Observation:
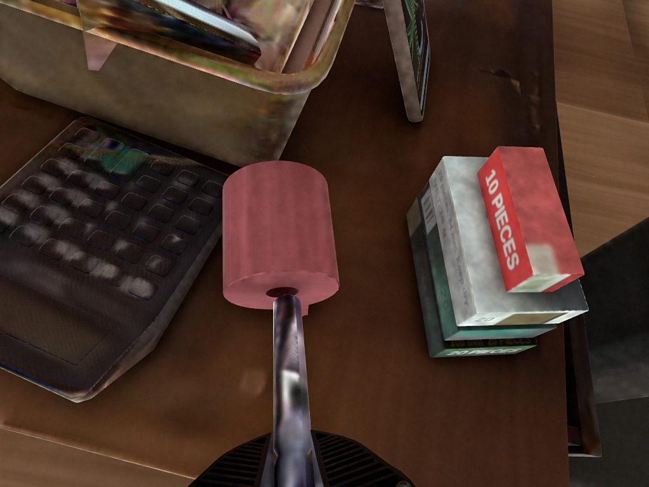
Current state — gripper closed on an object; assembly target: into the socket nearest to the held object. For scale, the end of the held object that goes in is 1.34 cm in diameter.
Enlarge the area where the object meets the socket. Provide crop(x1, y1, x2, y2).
crop(220, 240, 380, 400)
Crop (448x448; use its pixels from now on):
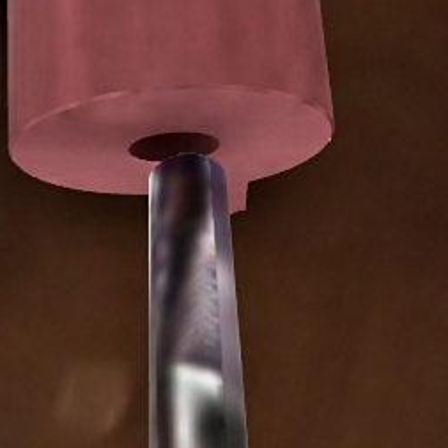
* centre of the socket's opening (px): (174, 147)
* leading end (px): (187, 167)
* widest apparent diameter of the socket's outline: 92 px
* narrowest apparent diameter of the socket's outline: 29 px
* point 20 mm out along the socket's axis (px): (181, 262)
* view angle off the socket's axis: 71°
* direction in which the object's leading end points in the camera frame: [-0.09, -0.69, 0.71]
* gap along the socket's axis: 4.4 mm
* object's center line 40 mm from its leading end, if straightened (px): (203, 414)
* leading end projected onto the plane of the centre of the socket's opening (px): (185, 143)

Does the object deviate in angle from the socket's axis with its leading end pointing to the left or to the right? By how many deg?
right, 1°

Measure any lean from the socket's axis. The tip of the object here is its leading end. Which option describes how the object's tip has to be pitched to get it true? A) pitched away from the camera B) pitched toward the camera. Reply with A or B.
B

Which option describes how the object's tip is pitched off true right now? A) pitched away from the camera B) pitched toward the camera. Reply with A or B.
A

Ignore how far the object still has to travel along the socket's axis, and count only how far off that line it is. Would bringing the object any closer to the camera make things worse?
Yes

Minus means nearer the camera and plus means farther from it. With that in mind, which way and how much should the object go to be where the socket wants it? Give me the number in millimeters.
+1.8 mm

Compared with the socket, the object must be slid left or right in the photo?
Left

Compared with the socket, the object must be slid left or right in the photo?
Left
